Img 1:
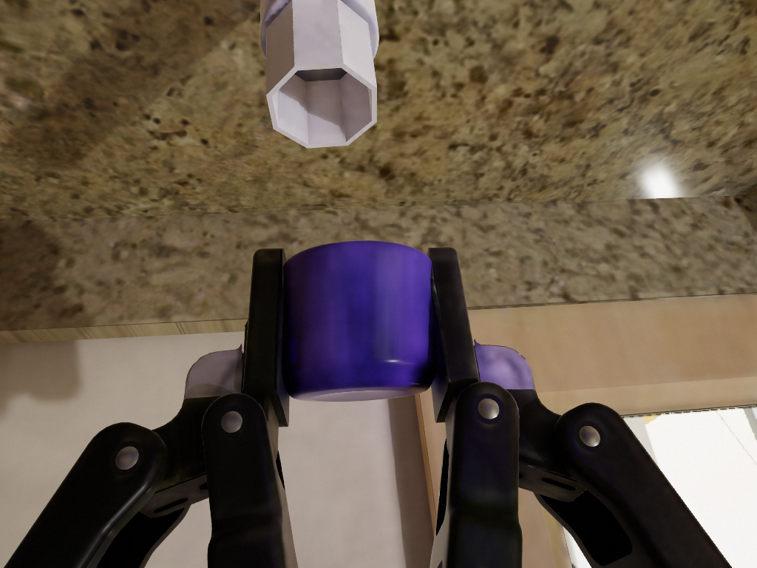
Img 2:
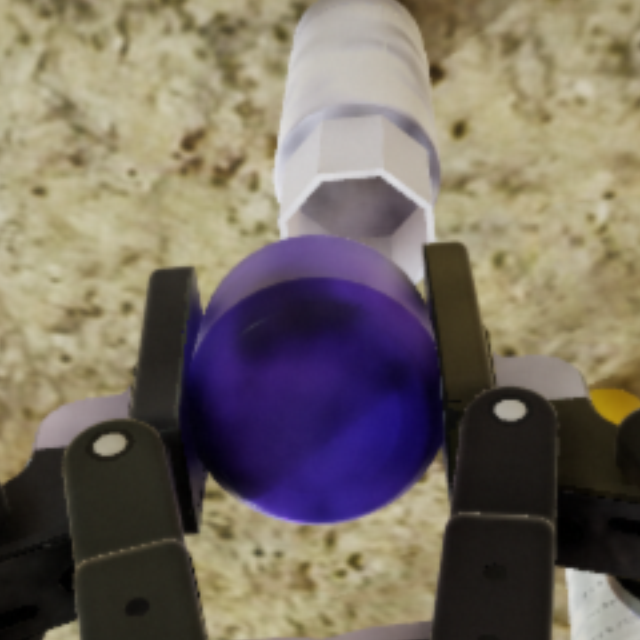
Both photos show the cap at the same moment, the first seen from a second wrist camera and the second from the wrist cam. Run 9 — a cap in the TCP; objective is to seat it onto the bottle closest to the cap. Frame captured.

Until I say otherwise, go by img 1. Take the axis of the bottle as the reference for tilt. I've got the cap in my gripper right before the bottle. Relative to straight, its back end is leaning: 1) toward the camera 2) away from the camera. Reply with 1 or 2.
2
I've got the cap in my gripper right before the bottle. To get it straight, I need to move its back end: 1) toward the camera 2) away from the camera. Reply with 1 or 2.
1
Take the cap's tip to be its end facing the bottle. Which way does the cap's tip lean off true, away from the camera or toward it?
Toward
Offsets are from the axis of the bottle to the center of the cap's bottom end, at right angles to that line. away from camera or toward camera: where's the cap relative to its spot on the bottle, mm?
away from camera, 6.3 mm
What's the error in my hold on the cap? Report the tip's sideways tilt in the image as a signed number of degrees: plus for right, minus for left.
2°
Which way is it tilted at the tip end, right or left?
right
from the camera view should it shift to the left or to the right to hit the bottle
to the left
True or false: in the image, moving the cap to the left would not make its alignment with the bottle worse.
True
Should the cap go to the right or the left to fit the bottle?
It should go to the left.
